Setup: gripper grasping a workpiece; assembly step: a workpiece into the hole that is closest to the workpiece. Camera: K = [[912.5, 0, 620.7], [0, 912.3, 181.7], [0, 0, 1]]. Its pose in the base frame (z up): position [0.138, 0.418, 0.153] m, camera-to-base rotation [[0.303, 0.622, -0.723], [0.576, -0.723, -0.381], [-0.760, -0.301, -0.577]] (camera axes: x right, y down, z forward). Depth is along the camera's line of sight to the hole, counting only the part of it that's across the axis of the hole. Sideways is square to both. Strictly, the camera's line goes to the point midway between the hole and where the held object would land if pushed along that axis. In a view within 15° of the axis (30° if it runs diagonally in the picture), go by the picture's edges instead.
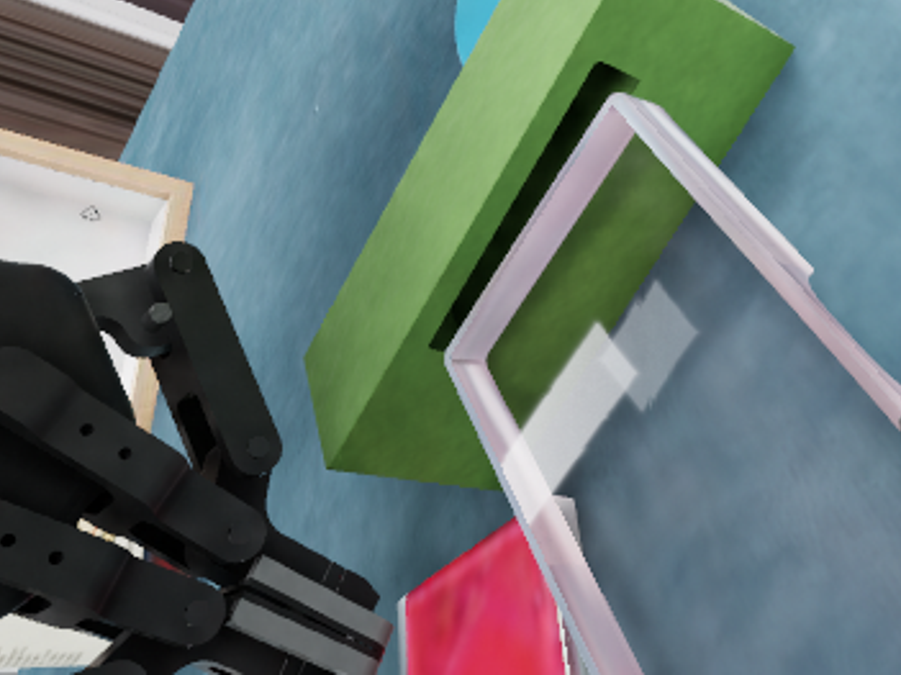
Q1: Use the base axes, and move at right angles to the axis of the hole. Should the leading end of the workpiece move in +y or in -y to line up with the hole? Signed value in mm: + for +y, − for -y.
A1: 0.8
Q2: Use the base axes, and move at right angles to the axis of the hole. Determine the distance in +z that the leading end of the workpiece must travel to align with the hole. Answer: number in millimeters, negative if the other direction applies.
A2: 1.3
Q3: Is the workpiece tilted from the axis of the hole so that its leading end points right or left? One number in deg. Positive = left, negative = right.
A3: 1.0
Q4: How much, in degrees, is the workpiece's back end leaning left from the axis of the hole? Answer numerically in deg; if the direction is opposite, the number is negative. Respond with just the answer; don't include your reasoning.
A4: -1.0
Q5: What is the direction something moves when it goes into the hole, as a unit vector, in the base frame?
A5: [-0.98, -0.17, 0.00]
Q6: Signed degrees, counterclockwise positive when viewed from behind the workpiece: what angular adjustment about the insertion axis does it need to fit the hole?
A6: -1.8
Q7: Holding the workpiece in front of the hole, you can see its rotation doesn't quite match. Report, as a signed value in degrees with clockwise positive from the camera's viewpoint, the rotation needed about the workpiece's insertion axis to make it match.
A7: +1.8 degrees
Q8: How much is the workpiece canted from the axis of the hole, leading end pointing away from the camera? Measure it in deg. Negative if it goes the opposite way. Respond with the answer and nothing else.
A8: -10.0
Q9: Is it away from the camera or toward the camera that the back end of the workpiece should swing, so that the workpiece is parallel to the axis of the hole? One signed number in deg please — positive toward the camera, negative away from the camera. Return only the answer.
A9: 10.0
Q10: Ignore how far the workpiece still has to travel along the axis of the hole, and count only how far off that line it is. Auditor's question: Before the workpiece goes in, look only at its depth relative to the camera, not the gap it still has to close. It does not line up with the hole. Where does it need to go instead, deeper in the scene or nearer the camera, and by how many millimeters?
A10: Nearer the camera, 1.6 mm
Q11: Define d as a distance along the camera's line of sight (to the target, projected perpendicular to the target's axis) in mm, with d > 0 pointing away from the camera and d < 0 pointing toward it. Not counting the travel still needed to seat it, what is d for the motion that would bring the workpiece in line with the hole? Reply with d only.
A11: -1.6
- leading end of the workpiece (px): (539, 233)
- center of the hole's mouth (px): (530, 218)
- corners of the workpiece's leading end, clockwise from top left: (610, 87), (648, 101), (480, 357), (439, 354)
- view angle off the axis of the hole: 37.4 degrees
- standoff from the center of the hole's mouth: 4.9 mm
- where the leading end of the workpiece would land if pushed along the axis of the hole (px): (533, 222)
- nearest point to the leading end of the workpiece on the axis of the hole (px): (536, 228)
